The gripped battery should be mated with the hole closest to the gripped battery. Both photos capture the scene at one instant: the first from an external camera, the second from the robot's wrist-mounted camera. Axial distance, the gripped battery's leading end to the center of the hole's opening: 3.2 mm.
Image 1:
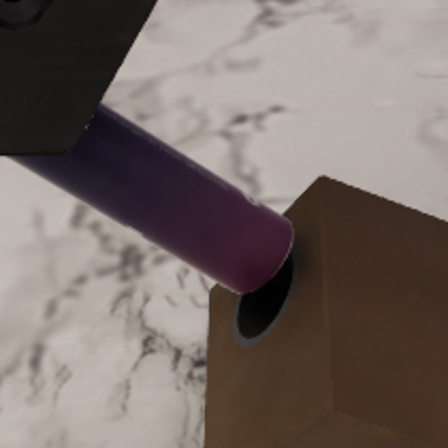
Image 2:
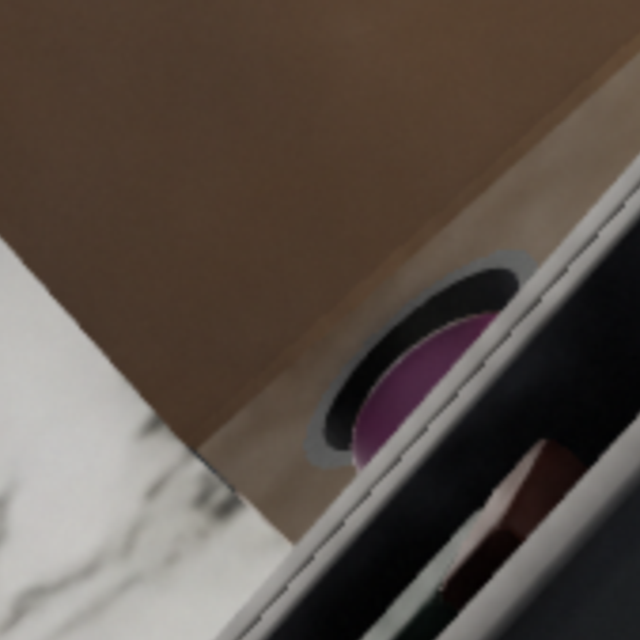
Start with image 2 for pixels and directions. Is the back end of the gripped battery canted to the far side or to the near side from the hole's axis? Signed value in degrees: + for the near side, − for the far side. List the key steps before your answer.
If it were straight, the gripped battery would be seen about 71° from end-on
It's seen about 60° from end-on
Its back end leans 71 - 60 = 11° to the near side, so its leading end points to the far side
So: 11

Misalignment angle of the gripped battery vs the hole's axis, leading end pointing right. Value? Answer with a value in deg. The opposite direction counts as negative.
2

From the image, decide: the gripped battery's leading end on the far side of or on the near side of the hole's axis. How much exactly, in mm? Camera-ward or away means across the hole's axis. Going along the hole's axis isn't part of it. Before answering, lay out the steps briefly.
Image 2: leading end at (437, 388), hole at (422, 360)
Image 1: leading end at (264, 258), hole at (264, 293)
Let g be the gap along the axis, d the offset away from image 2's camera, and s the offset to the right in image 2
s ≈ -0.4 mm
In image 2 it looks 1.4 mm out along the axis: 0.94 g + 0.33 d = 1.4
In image 1 it looks -3.8 mm across the axis (down is positive): 0.74 d + 0.67 s = -3.8
Solving: g = 3.2 mm, d = -4.8 mm
So: near side, 4.8 mm
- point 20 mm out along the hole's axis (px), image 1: (115, 240)
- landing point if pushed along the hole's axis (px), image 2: (391, 339)
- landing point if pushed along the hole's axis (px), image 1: (288, 267)
